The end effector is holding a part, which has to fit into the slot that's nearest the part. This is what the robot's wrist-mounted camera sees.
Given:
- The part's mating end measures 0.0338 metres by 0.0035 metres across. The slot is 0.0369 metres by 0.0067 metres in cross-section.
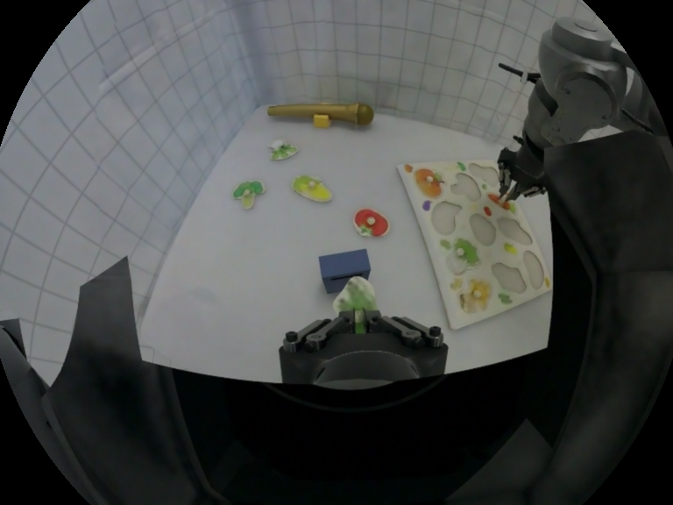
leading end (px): (356, 276)
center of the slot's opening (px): (347, 276)
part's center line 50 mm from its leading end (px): (360, 325)
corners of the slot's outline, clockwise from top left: (331, 278), (362, 273), (362, 275), (331, 280)
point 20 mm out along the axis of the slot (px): (350, 293)
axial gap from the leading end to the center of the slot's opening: 10.6 mm
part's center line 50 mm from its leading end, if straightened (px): (365, 324)

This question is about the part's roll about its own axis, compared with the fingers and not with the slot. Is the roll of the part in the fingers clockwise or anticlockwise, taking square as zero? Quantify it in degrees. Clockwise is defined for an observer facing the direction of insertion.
anticlockwise, 8°

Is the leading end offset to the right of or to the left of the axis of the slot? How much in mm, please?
right, 9.8 mm

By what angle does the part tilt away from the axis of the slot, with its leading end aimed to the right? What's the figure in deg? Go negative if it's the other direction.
+6

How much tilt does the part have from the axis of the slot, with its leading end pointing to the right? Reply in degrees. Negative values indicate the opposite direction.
+6

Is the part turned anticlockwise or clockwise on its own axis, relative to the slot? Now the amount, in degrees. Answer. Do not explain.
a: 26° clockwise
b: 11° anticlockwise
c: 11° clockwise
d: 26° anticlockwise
b

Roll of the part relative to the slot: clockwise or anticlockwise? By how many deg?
anticlockwise, 11°

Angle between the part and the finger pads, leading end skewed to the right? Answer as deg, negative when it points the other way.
-3

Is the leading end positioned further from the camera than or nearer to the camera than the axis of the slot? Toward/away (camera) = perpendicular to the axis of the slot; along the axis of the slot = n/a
nearer

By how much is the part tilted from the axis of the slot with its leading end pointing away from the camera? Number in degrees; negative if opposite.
-11

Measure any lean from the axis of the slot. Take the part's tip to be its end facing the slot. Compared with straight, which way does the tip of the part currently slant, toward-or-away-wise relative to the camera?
Toward the camera
